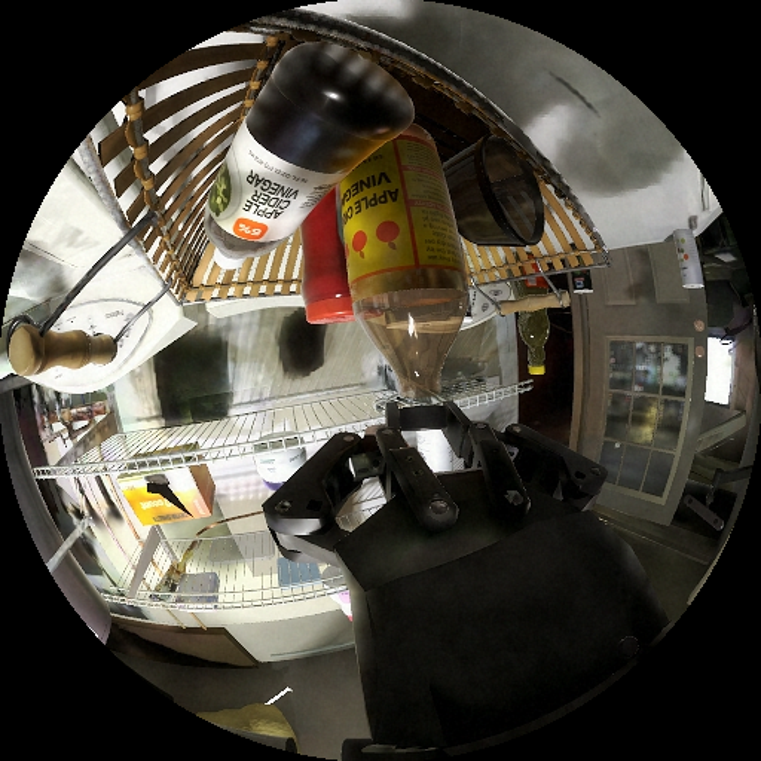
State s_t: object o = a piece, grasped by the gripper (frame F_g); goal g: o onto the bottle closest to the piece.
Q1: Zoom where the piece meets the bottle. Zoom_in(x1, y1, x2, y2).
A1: zoom_in(350, 320, 500, 470)
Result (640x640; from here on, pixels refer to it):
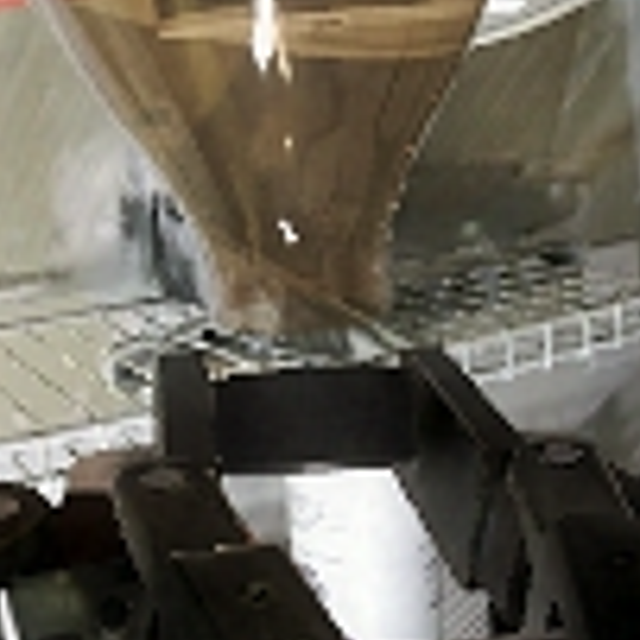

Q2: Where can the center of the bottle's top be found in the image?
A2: (301, 314)

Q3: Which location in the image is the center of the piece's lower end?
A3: (310, 375)

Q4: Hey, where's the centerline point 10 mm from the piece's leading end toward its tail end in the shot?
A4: (314, 445)

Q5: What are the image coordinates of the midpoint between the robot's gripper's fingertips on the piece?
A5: (298, 400)

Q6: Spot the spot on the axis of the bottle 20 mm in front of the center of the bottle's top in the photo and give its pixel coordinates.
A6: (309, 445)

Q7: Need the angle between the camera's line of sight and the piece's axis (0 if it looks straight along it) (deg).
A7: 85°

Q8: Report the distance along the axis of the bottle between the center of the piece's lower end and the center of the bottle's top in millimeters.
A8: 8.4 mm

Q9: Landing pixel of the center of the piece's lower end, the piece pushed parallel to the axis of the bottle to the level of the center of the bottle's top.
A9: (306, 318)

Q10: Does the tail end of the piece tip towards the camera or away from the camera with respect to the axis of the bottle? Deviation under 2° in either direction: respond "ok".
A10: towards

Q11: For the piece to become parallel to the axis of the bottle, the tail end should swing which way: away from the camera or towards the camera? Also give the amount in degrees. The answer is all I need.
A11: away, 20°

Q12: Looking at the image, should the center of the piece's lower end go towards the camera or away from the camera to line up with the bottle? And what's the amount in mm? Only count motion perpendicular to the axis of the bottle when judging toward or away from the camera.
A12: Unclear from this view: probably between 7.0 mm towards and 12.0 mm away. A closer look or another angle would help.

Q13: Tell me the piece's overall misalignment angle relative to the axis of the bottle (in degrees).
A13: 20°
